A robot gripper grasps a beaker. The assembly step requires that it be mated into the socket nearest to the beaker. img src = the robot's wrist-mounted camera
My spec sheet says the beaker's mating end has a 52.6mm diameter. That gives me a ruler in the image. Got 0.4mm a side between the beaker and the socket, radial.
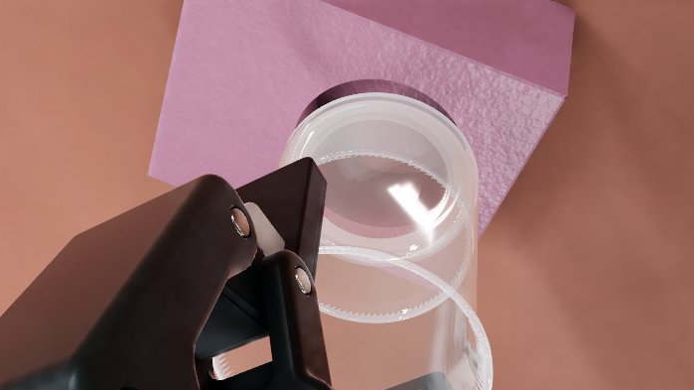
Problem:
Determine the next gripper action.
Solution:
Swing the beaker's rear end 5° to the left and 5° further from the camera, pivoting on its leading end. Shift the beaker 2.0 mm to the left and 16.3 mm further from the camera. Then slide it straight in.
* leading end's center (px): (377, 178)
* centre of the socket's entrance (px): (377, 157)
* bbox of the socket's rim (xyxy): [292, 79, 466, 227]
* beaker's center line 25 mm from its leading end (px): (367, 232)
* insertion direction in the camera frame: [0.31, -0.65, 0.69]
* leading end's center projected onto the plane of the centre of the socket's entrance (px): (398, 116)
